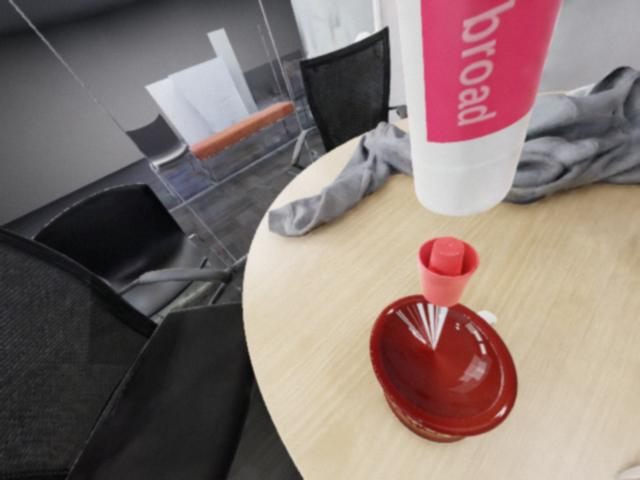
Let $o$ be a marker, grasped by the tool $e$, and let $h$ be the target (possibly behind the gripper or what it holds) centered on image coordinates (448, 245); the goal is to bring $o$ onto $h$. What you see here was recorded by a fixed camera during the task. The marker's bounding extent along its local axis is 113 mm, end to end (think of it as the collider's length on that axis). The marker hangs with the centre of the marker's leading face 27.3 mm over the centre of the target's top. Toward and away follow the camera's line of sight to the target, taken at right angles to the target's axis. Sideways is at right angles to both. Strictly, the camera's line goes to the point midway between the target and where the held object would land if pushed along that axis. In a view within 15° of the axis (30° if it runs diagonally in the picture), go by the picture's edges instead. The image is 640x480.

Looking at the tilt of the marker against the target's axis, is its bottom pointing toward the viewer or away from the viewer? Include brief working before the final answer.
If it were straight, the marker would be seen about 55° from end-on
It's seen about 48° from end-on
Its top leans 55 - 48 = 7° toward the viewer, so its bottom points away from the viewer
So: away
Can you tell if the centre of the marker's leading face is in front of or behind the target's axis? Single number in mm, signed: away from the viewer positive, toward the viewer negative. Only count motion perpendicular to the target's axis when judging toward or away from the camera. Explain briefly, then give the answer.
Bottom at (458, 188), target at (448, 245)
Gap along the axis ≈ 27.3 mm
Pushed straight on, it lands at (445, 261)
Its miss has a component of 16.2 px toward the viewer
Scale that way ≈ 2.32 px/mm
Offset = 16.2 / 2.32 = 7.0 mm
So: -7.0
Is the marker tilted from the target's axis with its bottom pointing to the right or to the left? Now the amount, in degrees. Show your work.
Bottom at (458, 188)
20 mm back along its center line: (465, 96)
If it were straight, that would be at (476, 87)
The difference has a component of 10.0 px to the left
At about 7.3 px/mm, that's 10.0 / 7.3 = 1.4 mm
Its top leans asin(1.4 / 20) = 4° that way, so its bottom points to the right
So: 4 degrees right
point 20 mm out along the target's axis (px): (457, 195)
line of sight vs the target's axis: 43 degrees
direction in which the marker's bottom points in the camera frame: [0.40, 0.60, 0.70]
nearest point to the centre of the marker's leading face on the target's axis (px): (461, 171)
